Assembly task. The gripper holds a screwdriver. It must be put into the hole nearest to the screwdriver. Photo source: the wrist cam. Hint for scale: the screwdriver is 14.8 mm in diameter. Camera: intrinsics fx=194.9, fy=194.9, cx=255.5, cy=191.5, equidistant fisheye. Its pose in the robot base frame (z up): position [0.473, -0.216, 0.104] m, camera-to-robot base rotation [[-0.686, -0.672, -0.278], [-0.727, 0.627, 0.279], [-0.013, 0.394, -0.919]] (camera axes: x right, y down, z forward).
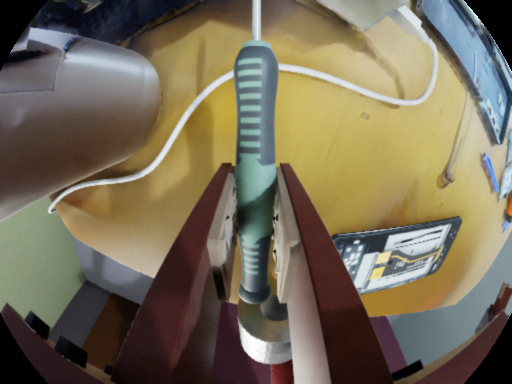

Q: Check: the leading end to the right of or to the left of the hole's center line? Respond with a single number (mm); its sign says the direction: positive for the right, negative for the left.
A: -11.1

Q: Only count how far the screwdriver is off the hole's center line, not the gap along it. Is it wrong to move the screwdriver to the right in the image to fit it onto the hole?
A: No

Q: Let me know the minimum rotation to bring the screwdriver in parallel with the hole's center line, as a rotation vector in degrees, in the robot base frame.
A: [-2, -2, 0]

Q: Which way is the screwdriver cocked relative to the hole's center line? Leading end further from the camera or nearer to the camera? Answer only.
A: Nearer

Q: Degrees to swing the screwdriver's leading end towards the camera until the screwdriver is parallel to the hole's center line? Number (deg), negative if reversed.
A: -3
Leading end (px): [254, 294]
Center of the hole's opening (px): [277, 307]
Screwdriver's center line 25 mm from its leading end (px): [255, 253]
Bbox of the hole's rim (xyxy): [260, 294, 294, 321]
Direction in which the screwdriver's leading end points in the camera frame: [-0.01, 0.94, 0.35]

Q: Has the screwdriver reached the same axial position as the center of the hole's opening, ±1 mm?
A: No
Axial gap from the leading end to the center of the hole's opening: 9.4 mm
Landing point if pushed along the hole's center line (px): [254, 305]
